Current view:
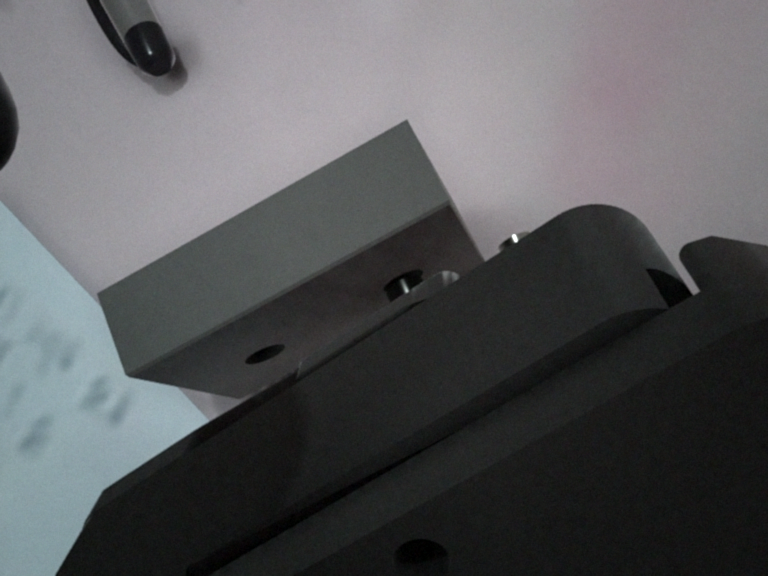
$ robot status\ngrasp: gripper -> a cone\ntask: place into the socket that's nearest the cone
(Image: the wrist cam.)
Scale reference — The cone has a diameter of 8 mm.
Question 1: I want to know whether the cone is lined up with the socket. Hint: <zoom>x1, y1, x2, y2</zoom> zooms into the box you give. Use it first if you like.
<zoom>340, 250, 440, 350</zoom>
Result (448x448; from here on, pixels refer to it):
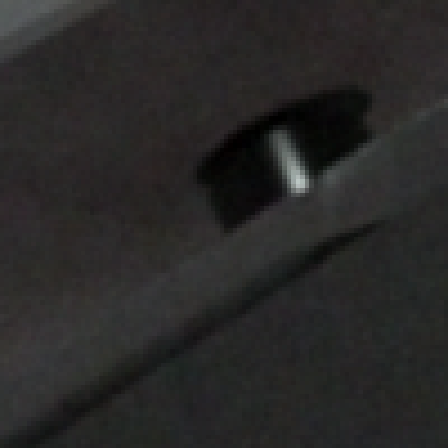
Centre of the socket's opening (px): (283, 138)
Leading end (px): (286, 160)
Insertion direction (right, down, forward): [-0.41, -0.86, 0.31]
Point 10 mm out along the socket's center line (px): (379, 335)
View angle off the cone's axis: 66 deg
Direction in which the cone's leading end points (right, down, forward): [-0.40, -0.82, 0.41]
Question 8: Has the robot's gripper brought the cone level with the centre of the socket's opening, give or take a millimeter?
Yes
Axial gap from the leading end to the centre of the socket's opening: 0.5 mm
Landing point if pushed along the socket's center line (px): (282, 151)
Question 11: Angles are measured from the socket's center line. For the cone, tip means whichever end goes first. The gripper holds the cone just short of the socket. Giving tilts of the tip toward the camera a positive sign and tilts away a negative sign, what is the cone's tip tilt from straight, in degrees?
-6°
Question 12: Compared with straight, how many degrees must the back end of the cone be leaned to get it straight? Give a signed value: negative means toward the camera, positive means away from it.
+6°
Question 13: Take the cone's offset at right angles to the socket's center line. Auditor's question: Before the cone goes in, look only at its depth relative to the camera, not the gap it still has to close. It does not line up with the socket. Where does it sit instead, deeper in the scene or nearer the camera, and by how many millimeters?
Deeper in the scene, 1.5 mm
